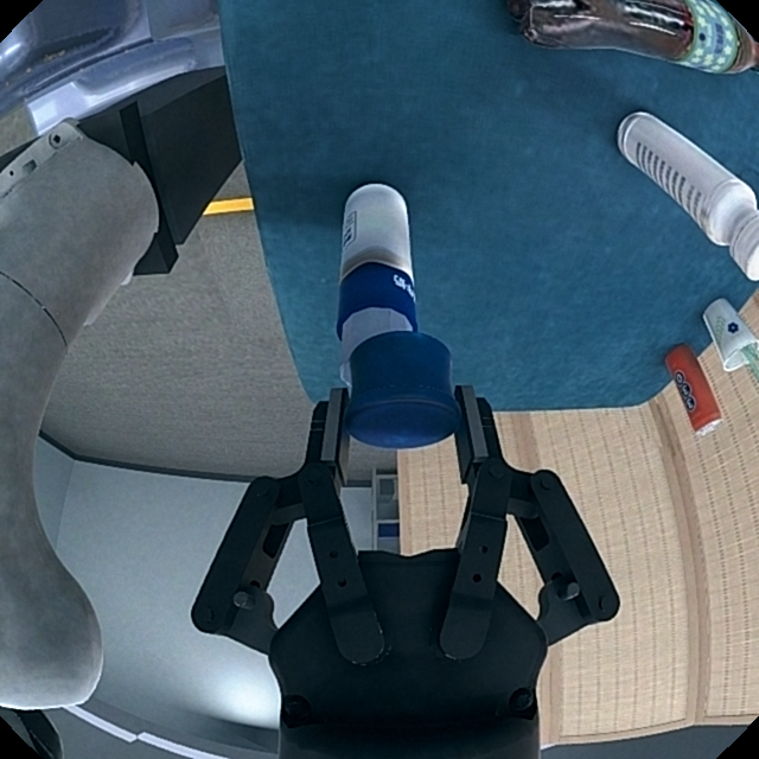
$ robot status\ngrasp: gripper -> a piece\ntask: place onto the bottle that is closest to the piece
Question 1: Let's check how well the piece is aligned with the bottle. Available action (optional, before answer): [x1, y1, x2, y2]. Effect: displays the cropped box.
[250, 220, 500, 470]
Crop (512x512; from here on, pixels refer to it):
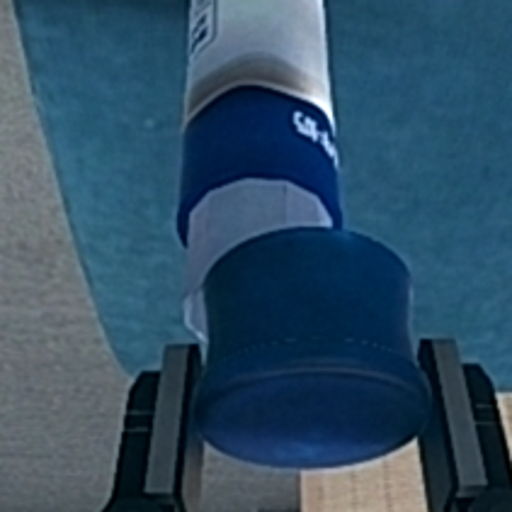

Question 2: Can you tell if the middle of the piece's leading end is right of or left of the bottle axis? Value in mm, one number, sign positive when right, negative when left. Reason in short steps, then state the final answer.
Leading end at x=307, y=295, bottle at x=260, y=314
Gap along the axis ≈ 8.6 mm
Pushed straight on, it lands at x=305, y=264
Its miss has a component of 46.4 px right
Scale that way ≈ 4.16 px/mm
Offset = 46.4 / 4.16 = 11.2 mm
Answer: 11.2

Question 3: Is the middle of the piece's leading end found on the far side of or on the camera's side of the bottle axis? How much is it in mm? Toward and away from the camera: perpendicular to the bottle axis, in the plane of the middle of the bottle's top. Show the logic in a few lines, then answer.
Leading end at x=307, y=295, bottle at x=260, y=314
Gap along the axis ≈ 8.6 mm
Pushed straight on, it lands at x=305, y=264
Its miss has a component of 49.2 px towards the camera
Scale that way ≈ 2.42 px/mm
Offset = 49.2 / 2.42 = 20.3 mm
Answer: 20.3 mm to the camera's side

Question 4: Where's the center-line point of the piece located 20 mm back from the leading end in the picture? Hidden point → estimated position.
x=310, y=374

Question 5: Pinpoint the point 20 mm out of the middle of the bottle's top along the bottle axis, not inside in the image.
x=261, y=385

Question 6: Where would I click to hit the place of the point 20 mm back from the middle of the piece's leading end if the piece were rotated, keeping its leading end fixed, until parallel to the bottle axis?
x=311, y=374
